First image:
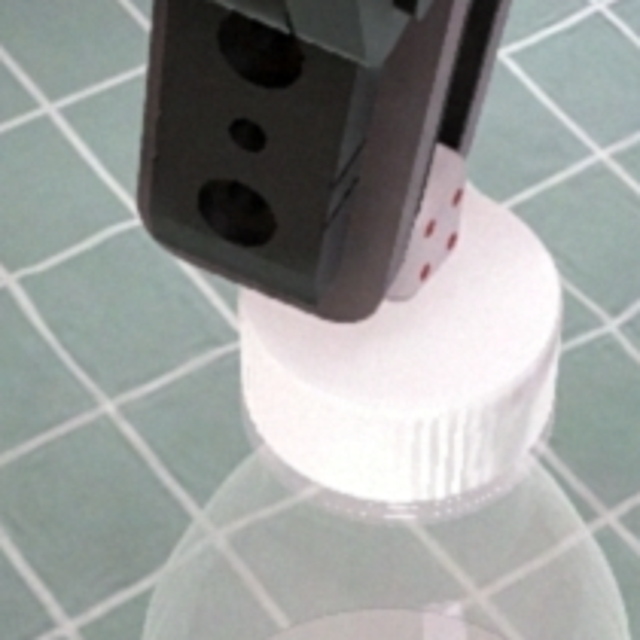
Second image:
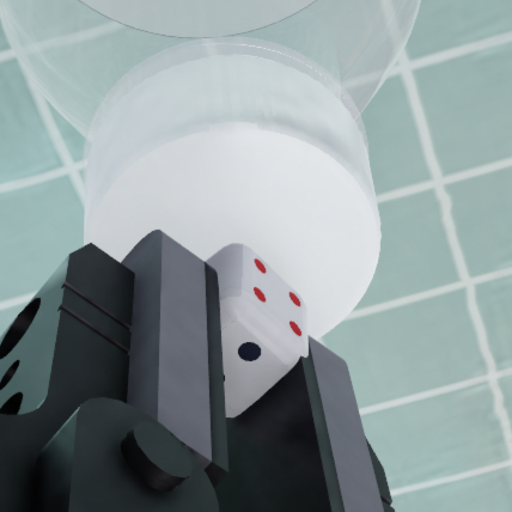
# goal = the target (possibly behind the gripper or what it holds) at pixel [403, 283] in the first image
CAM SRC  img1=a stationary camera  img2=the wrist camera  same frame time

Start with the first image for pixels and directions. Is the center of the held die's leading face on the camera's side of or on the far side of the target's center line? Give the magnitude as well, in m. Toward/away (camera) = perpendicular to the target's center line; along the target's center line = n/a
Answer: camera's side, 0.001 m

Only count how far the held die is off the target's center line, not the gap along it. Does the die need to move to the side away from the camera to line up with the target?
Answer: Yes

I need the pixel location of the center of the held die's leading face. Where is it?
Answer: (379, 258)

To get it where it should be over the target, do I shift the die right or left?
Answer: right

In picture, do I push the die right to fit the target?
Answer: Yes

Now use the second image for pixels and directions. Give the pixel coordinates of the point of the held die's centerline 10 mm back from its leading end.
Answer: (231, 356)

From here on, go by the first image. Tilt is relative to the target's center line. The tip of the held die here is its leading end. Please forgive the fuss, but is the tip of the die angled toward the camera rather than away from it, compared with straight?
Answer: Yes

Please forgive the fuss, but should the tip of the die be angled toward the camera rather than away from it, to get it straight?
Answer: No

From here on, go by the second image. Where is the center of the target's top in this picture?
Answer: (233, 255)

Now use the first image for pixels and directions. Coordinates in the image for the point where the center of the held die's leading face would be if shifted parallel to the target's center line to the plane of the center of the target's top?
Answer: (379, 287)

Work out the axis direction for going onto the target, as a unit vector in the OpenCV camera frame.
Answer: [-0.14, 0.57, 0.81]

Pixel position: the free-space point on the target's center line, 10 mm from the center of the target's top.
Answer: (406, 207)

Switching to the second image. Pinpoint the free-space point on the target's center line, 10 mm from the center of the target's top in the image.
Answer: (239, 317)

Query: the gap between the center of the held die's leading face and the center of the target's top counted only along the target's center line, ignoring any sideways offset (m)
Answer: 0.004 m

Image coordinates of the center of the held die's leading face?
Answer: (234, 297)

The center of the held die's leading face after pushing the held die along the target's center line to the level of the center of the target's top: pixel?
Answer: (232, 273)

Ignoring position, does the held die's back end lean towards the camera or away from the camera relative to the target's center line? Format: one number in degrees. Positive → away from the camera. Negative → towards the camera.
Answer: -4.7
